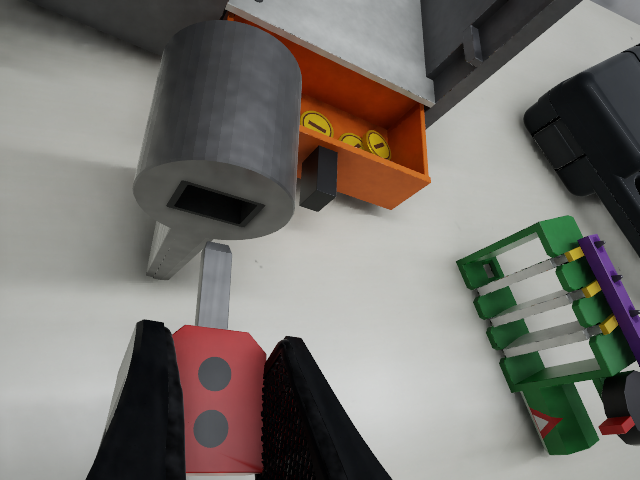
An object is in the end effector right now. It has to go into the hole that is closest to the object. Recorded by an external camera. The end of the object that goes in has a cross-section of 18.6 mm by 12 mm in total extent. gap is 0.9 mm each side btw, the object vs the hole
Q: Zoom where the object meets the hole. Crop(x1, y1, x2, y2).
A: crop(0, 100, 380, 480)
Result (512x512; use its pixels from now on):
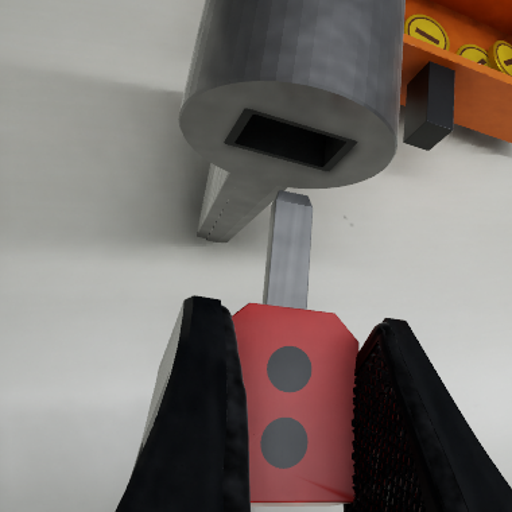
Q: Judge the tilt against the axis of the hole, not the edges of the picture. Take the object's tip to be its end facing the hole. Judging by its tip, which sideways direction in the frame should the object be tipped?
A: Right
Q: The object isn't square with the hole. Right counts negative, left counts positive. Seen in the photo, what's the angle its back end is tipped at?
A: -3°
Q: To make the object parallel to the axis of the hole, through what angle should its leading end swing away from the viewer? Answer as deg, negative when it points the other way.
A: -2
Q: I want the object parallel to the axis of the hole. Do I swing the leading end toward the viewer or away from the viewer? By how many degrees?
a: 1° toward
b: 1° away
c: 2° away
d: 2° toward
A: d
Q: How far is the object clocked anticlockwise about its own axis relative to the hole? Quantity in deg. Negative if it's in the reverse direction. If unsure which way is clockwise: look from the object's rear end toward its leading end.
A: 2
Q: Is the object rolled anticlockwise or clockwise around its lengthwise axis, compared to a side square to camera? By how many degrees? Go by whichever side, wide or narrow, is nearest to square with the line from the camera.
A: 16° clockwise
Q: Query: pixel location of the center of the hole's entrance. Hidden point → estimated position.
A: (290,142)
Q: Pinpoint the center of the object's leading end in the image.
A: (293,193)
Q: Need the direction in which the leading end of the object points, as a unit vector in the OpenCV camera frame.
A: [-0.03, -0.88, 0.47]
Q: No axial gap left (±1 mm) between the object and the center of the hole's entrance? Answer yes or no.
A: no
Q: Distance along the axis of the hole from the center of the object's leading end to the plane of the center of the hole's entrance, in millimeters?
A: 12.2 mm
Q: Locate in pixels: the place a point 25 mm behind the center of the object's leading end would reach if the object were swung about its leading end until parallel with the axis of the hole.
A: (277,312)
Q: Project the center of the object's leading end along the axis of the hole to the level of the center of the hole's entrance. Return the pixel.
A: (299,142)
